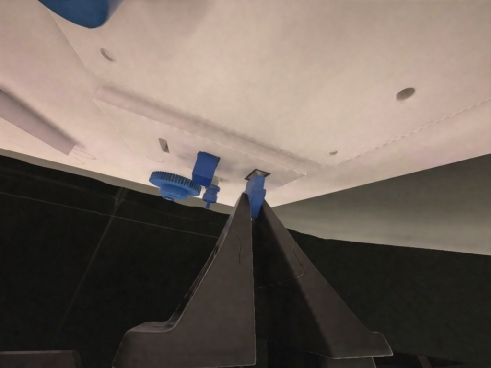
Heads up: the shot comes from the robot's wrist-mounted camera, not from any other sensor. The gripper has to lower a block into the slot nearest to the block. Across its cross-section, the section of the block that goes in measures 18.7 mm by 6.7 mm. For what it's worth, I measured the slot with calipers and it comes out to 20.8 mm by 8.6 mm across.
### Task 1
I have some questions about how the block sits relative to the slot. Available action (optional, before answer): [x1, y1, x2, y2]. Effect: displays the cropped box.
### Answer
[210, 120, 310, 220]
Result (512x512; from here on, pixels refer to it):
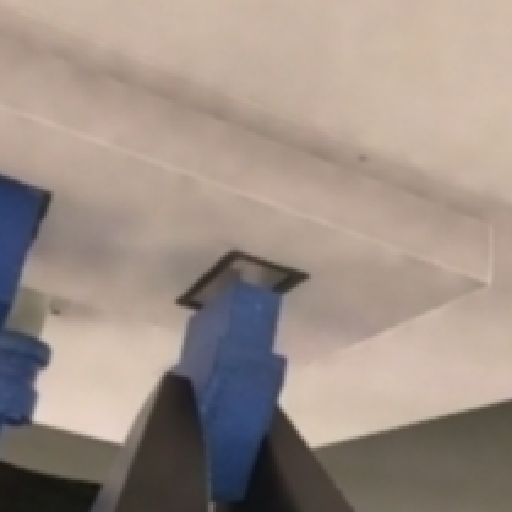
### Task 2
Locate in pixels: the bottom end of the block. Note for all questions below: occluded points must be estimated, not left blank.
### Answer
(231,307)
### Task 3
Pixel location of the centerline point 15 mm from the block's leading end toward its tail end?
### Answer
(213,409)
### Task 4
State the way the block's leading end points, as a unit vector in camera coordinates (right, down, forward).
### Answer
[0.19, -0.92, 0.33]
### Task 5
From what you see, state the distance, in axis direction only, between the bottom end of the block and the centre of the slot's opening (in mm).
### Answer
4.4 mm
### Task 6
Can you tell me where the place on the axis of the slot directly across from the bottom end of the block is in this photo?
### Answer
(231,318)
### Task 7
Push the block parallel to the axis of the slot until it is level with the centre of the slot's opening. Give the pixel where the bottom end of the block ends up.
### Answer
(236,278)
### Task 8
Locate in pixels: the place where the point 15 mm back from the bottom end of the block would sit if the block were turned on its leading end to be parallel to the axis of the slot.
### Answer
(213,409)
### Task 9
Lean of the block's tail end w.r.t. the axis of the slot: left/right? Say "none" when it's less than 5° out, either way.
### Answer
none
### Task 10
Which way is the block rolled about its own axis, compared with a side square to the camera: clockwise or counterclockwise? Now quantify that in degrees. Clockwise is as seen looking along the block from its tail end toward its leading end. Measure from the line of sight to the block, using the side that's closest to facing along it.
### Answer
clockwise, 20°
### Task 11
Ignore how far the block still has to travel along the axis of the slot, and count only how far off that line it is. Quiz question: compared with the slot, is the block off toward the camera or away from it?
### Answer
Toward it
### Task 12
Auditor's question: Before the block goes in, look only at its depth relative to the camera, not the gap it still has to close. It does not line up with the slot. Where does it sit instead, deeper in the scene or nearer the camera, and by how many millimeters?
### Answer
Nearer the camera, 4.2 mm
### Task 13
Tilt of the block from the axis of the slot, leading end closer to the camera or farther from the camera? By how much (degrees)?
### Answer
0°
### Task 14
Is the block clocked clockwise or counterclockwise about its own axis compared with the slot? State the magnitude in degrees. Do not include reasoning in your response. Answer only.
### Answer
0°
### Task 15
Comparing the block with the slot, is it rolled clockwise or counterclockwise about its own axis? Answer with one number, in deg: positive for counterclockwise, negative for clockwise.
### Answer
0
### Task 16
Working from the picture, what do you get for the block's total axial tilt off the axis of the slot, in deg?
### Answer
1°
